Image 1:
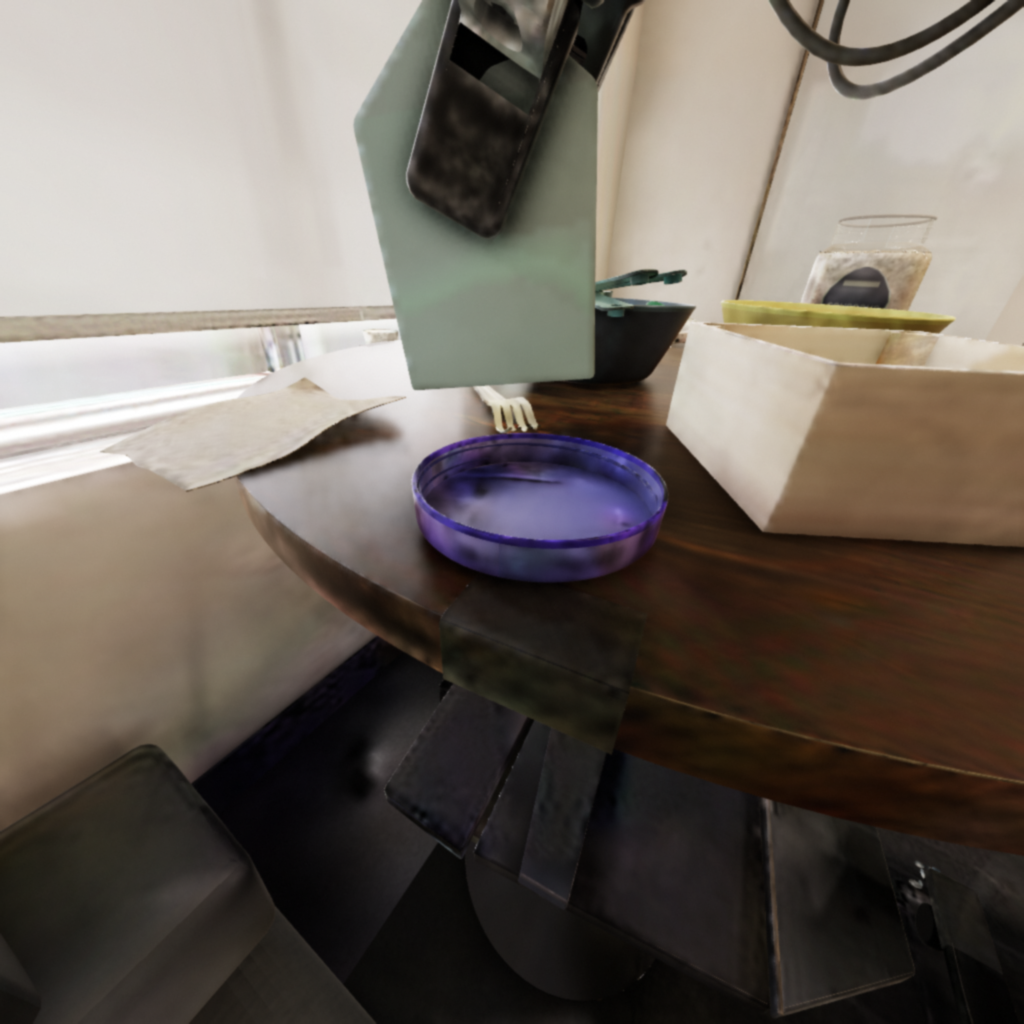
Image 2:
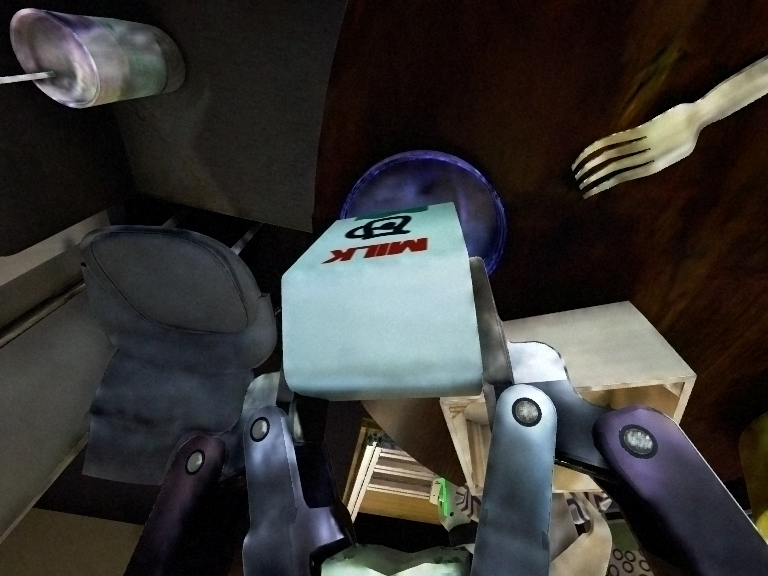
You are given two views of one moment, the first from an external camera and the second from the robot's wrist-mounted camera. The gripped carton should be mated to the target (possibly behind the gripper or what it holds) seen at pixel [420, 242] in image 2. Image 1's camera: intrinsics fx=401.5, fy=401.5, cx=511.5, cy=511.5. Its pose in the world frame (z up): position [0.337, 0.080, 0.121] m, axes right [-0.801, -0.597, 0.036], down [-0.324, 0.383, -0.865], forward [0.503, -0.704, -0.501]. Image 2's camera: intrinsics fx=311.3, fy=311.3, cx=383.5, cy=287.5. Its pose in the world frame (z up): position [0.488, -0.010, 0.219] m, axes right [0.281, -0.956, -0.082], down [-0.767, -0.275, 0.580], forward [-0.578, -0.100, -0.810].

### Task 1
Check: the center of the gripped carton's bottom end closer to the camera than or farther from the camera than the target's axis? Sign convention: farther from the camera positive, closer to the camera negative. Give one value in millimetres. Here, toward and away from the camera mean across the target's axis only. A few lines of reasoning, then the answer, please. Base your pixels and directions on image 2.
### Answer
Image 2: leading end at (403, 264), target at (420, 242)
Image 1: leading end at (513, 367), target at (539, 473)
Let g be the gap along the axis, d the offset away from image 2's camera, and s the offset to the right in image 2
s ≈ -8.4 mm
In image 2 it looks 9.6 mm out along the axis: 0.46 g + 0.89 d + 0.04 s = 9.6
In image 1 it looks 33.5 mm out along the axis: 0.91 g - 0.09 d + 0.4 s = 33.5
Solving: g = 39.6 mm, d = -9.3 mm
Answer: -9.3

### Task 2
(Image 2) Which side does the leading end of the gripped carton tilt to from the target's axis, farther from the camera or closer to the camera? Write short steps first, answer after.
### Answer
Leading end at (403, 264)
50 mm back along its center line: (392, 329)
If it were straight, that would be at (398, 344)
The difference has a component of 13.7 px closer to the camera
At about 2.26 px/mm, that's 13.7 / 2.26 = 6.1 mm
Its rear end leans asin(6.1 / 50) = 7° that way, so its leading end points farther from the camera
Answer: Farther

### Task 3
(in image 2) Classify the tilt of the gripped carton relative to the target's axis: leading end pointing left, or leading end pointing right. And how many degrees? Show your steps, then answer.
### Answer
Leading end at (403, 264)
50 mm back along its center line: (392, 329)
If it were straight, that would be at (398, 344)
The difference has a component of 6.0 px left
At about 3.12 px/mm, that's 6.0 / 3.12 = 1.9 mm
Its rear end leans asin(1.9 / 50) = 2° that way, so its leading end points right
Answer: Right, 2 degrees

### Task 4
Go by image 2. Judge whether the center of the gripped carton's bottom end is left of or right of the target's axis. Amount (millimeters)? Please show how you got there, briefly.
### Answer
Leading end at (403, 264), target at (420, 242)
Gap along the axis ≈ 39.5 mm
Pushed straight in, it lands at (405, 227)
Its miss has a component of 14.8 px left
Scale that way ≈ 1.78 px/mm
Offset = 14.8 / 1.78 = 8.3 mm
Answer: Left, 8.3 mm
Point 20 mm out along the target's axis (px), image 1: (543, 422)
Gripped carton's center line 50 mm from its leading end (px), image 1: (496, 166)
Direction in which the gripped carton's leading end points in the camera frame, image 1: [0.09, 0.86, 0.50]
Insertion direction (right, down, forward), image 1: [-0.04, 0.86, 0.50]
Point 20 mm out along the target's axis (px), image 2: (420, 260)
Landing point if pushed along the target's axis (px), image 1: (509, 478)

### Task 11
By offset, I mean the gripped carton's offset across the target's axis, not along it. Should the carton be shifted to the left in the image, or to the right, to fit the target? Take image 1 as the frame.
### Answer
It should be shifted to the right.

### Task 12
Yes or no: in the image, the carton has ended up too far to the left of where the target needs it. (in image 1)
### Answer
Yes
